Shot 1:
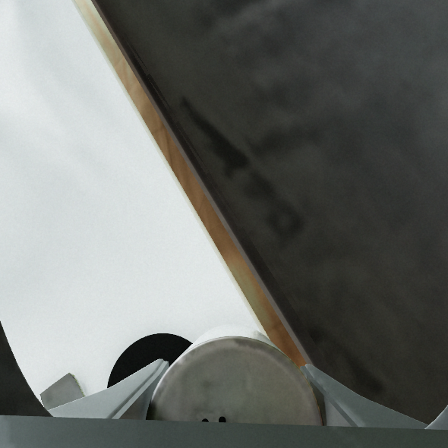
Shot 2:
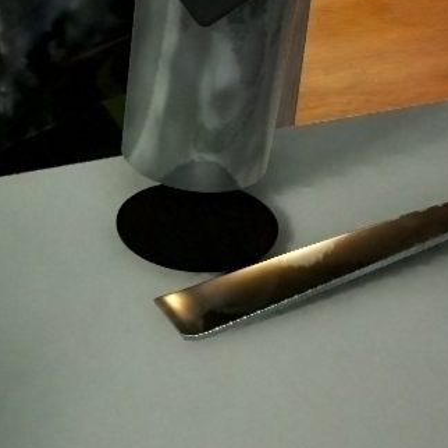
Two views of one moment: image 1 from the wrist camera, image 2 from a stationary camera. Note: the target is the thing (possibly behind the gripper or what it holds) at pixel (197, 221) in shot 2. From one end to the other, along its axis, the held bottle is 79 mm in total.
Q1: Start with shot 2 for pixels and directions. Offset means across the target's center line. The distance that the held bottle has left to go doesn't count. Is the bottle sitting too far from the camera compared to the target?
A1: Yes
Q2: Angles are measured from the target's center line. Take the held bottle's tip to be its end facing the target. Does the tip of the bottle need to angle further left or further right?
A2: Further right
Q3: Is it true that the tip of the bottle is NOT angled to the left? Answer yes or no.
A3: no
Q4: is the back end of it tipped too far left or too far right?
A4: right
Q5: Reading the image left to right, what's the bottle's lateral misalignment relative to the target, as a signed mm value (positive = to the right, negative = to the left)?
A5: -1.6 mm
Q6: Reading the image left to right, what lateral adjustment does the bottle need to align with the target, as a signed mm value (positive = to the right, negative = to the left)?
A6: +1.6 mm
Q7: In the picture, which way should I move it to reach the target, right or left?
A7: right
